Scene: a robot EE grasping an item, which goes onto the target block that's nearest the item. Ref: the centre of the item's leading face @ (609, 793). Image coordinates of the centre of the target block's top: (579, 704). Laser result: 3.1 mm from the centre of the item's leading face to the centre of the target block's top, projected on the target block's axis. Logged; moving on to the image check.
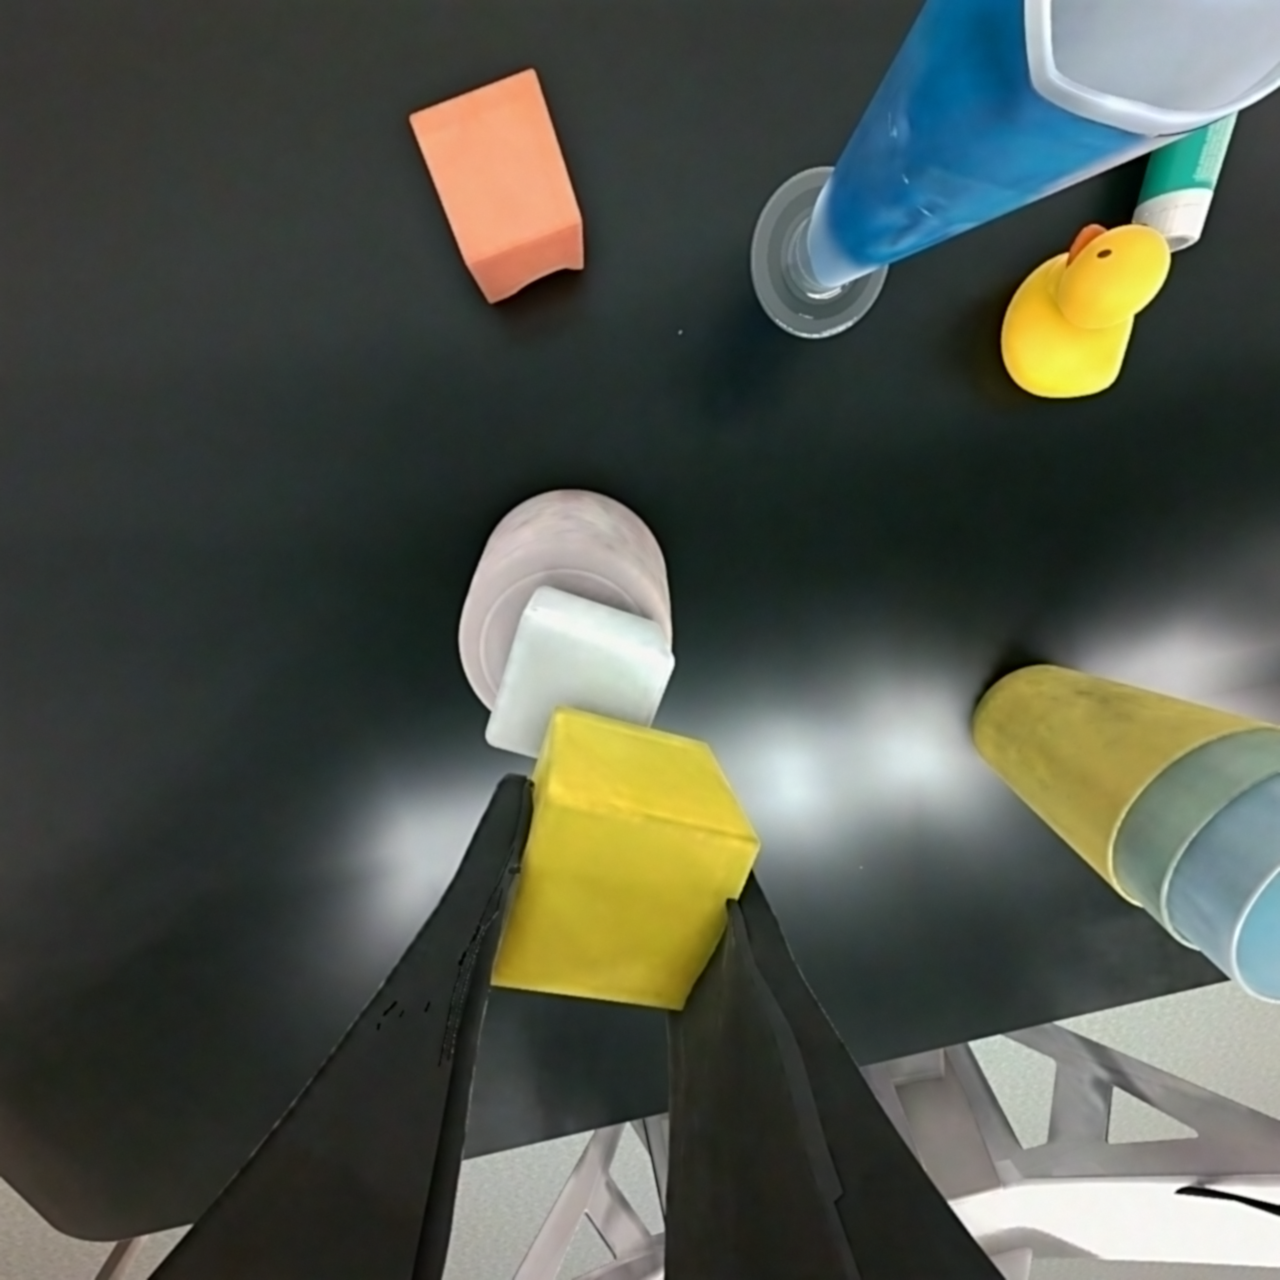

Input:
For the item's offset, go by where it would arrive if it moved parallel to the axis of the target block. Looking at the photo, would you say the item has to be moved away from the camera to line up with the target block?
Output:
No

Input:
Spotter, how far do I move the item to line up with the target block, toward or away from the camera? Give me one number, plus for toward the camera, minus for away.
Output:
+20 mm

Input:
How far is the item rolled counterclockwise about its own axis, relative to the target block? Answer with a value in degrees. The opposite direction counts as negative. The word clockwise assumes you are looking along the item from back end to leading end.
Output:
1.5

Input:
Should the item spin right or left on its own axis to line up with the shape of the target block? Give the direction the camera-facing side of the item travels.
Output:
Right

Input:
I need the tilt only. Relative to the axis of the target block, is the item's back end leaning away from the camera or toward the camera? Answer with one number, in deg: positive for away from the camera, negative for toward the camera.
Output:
-2.8

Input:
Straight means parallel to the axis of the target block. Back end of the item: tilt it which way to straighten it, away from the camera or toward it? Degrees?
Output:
Away from the camera, 2.8°

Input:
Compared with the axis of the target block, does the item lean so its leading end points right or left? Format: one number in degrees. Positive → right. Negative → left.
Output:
-1.6

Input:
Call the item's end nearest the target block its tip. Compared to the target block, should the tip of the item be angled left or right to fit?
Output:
Right.

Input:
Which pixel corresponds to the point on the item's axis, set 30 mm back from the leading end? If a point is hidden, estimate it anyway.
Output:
(621, 896)

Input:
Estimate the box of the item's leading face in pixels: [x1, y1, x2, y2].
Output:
[511, 702, 708, 873]

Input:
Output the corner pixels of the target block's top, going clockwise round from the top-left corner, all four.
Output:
(525, 612), (678, 660), (626, 785), (483, 747)

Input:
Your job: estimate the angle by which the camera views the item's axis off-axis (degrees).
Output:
32.7 deg

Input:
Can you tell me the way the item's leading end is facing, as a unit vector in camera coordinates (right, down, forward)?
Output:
[-0.12, -0.27, 0.96]

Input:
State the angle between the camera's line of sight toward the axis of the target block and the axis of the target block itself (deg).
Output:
25.7 deg

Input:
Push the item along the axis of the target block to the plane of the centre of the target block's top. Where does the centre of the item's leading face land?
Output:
(608, 785)

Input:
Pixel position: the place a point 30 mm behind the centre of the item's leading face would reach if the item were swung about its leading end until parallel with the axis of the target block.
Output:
(616, 904)

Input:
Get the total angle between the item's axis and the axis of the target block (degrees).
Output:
3.2 deg
